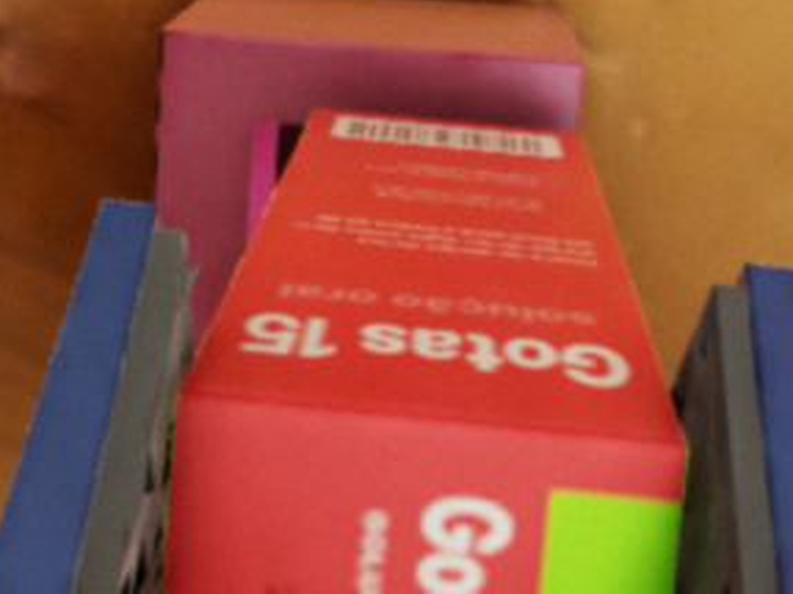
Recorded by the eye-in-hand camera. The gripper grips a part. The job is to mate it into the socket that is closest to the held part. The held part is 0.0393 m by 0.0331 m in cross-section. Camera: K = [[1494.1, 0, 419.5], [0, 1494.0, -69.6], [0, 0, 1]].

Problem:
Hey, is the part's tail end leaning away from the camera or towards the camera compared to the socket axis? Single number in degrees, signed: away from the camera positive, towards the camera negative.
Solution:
-1
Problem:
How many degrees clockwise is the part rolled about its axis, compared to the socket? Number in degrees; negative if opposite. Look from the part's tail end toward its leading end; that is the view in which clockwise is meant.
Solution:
1
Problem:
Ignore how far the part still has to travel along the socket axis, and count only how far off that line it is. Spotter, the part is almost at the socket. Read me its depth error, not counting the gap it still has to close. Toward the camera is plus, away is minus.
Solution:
+4.5 mm
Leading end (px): [433, 276]
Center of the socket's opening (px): [375, 282]
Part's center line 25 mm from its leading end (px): [428, 351]
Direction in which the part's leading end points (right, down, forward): [0.03, -0.09, 1.00]
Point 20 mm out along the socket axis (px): [363, 341]
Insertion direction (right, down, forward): [0.04, -0.11, 0.99]
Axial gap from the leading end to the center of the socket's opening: 7.4 mm
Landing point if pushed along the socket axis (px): [435, 256]
